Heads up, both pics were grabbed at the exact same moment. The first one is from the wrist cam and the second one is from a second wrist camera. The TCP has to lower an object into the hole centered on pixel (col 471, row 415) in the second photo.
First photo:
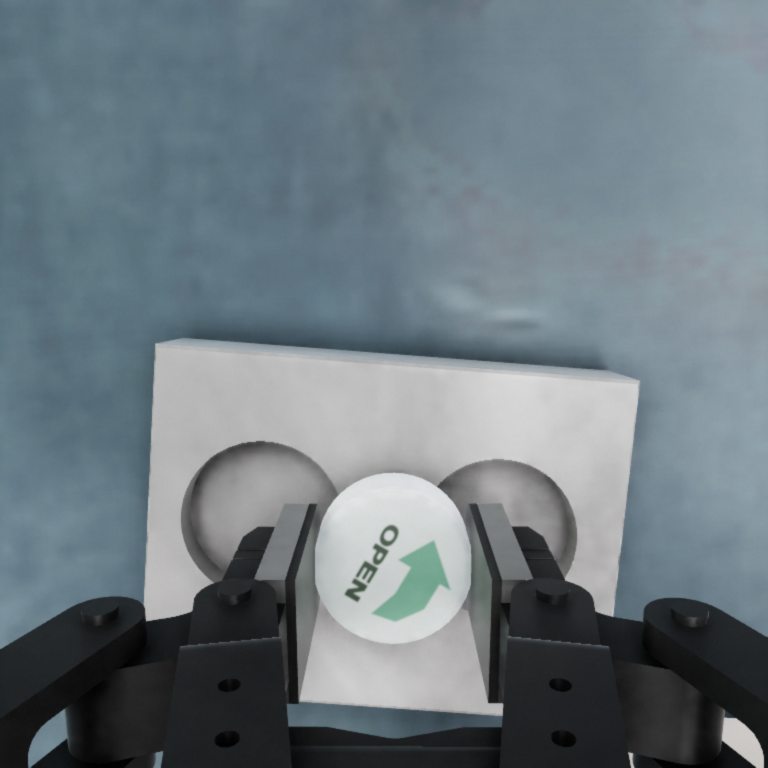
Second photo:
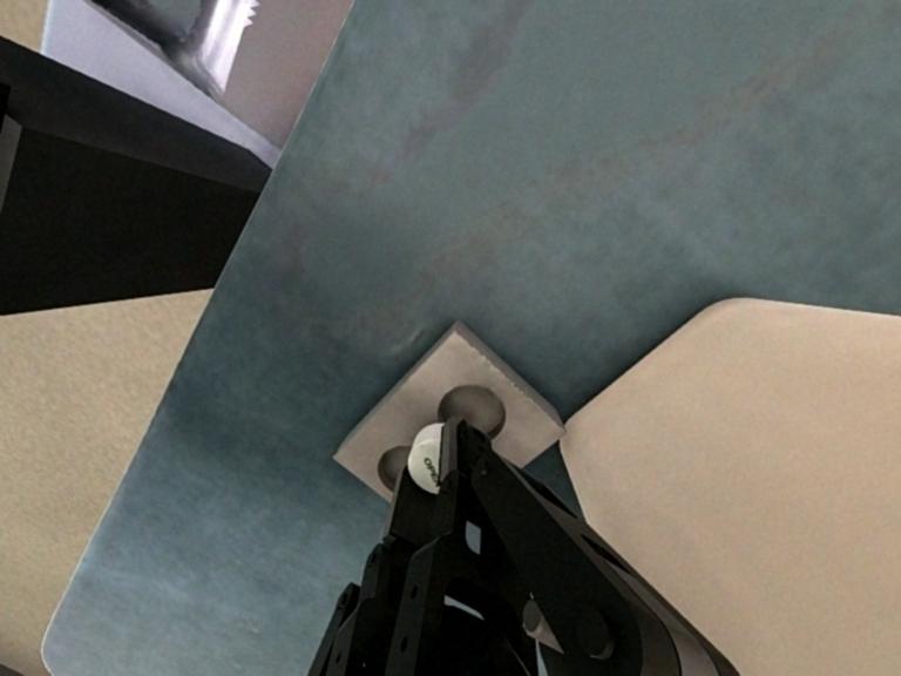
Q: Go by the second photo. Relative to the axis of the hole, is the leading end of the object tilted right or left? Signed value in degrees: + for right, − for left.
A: 1

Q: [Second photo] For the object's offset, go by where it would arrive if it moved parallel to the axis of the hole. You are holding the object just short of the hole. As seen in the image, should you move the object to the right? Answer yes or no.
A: Yes

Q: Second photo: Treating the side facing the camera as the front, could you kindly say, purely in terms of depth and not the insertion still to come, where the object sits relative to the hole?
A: Behind it
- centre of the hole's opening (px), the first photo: (496, 538)
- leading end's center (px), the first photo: (392, 546)
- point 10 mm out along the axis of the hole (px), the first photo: (504, 553)
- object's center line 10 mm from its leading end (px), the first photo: (393, 561)
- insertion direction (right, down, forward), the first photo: [0.00, -0.11, 0.99]
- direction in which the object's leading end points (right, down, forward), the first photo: [0.01, -0.09, 1.00]
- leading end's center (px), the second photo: (443, 450)
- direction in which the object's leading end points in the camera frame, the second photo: [0.11, -0.27, 0.96]
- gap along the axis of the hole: 4.7 mm
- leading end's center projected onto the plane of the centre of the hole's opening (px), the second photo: (444, 444)
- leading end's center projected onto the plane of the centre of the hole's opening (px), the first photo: (392, 539)

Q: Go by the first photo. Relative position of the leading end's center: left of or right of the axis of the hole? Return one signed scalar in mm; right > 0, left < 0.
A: -22.3

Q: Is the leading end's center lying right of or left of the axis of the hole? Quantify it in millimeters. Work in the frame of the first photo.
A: left, 22.3 mm
